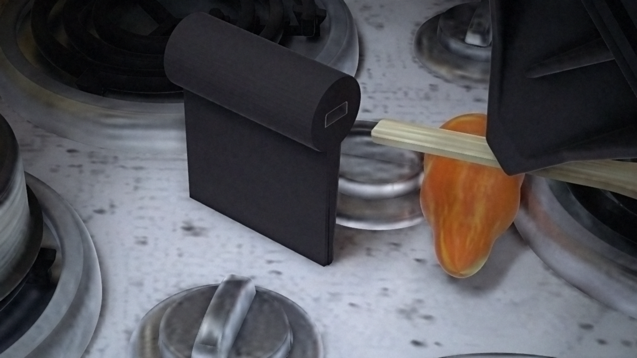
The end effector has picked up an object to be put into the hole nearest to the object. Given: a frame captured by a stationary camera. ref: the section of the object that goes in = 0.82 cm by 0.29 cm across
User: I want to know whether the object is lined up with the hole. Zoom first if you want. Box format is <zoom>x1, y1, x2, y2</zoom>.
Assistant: <zoom>280, 30, 450, 200</zoom>
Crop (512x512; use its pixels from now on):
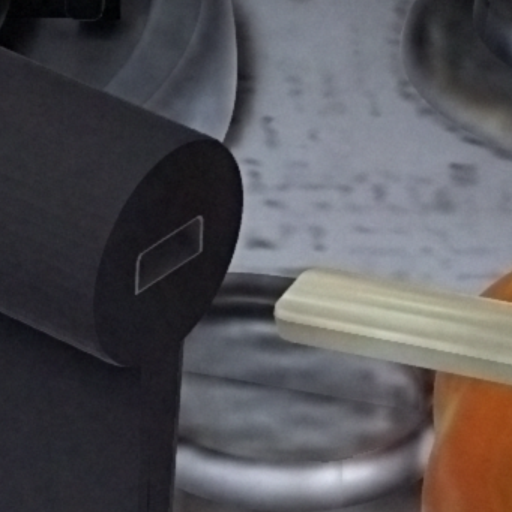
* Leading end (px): (292, 300)
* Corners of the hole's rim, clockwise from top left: (139, 256), (201, 215), (199, 251), (137, 292)
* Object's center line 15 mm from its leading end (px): (432, 327)
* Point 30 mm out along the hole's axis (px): (434, 372)
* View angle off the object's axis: 59°
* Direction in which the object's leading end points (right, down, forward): [-0.82, -0.18, 0.54]
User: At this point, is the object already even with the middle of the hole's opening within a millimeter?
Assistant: No
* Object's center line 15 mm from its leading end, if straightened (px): (425, 359)
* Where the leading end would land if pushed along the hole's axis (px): (190, 254)
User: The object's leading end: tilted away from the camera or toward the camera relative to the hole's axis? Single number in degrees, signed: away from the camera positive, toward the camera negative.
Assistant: 3
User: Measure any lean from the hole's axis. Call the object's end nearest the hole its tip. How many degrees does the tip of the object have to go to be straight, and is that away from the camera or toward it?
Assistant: 3°, toward the camera
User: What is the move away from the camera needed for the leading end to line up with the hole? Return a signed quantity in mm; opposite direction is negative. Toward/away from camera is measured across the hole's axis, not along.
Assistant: -3.5
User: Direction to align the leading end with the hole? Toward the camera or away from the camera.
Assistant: Toward
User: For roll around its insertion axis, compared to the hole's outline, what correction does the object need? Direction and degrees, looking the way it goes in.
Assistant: Clockwise 10°
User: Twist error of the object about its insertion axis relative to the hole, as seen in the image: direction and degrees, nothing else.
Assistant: counterclockwise 10°
